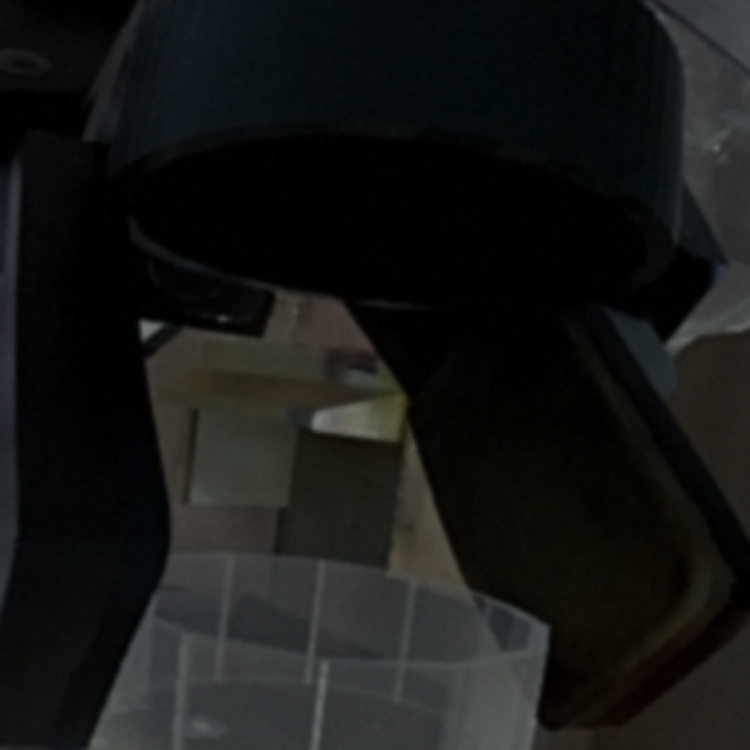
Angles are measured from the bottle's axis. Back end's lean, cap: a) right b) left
b
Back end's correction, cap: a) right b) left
a
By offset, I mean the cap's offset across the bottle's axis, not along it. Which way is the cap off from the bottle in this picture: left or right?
right
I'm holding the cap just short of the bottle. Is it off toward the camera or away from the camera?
It's off toward the camera.
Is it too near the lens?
Yes
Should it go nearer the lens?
No
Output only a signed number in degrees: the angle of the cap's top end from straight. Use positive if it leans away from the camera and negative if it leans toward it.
8
